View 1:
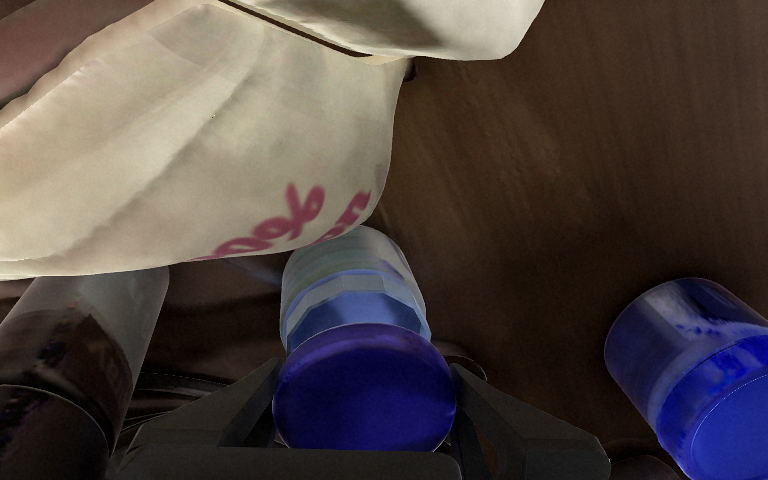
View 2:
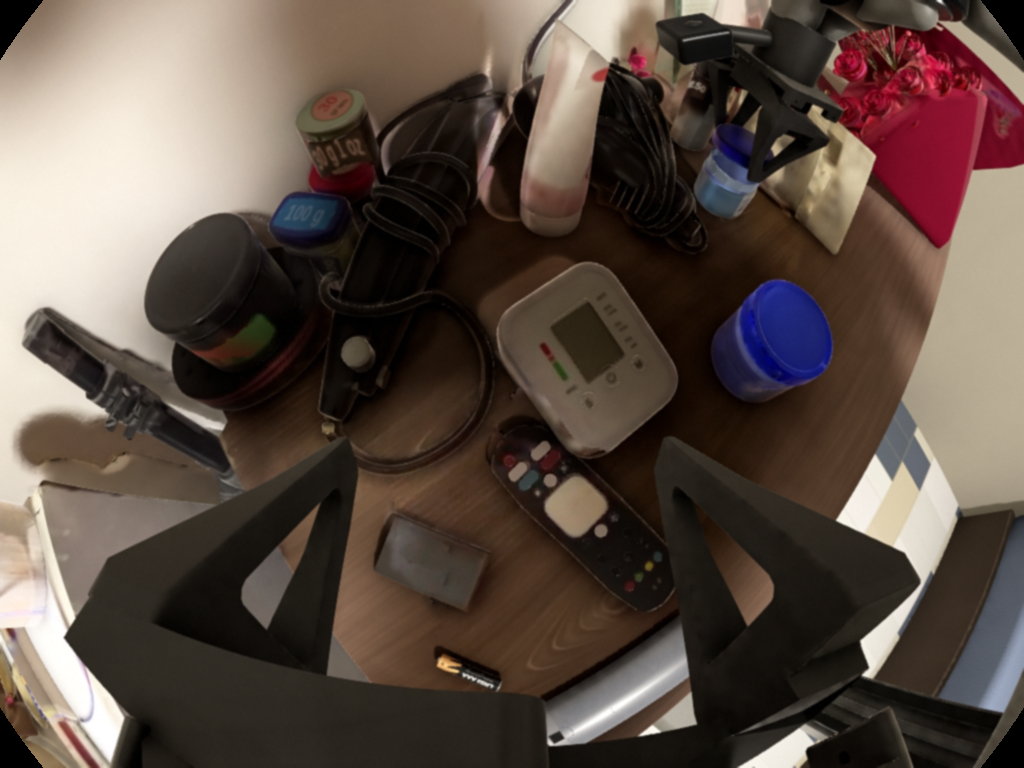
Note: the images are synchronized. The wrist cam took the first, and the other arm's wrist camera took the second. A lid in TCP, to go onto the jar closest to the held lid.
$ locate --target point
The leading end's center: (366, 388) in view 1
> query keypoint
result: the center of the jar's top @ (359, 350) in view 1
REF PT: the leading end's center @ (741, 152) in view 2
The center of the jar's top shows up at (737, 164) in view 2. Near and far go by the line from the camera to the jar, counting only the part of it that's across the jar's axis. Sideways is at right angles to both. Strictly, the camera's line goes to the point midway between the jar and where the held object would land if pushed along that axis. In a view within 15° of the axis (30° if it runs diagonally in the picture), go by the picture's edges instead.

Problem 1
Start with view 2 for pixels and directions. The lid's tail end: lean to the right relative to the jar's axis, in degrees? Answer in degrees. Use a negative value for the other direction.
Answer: -4
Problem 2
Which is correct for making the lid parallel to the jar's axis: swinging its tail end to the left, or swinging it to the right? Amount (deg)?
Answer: Right, 4 deg
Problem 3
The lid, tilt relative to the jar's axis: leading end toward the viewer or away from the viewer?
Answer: Toward
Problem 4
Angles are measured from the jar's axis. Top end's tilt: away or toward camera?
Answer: away
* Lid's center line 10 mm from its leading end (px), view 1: (366, 409)
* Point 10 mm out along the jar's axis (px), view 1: (362, 368)
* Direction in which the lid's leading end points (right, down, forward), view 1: [-0.04, -0.44, 0.89]
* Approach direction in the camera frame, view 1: [-0.15, -0.46, 0.88]
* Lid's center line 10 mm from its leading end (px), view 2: (745, 144)
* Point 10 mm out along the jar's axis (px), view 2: (741, 157)
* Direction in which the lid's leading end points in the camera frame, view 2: [-0.01, 0.42, 0.91]
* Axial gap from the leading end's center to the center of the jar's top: 16.3 mm
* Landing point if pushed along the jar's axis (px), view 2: (734, 164)
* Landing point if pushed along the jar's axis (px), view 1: (360, 358)
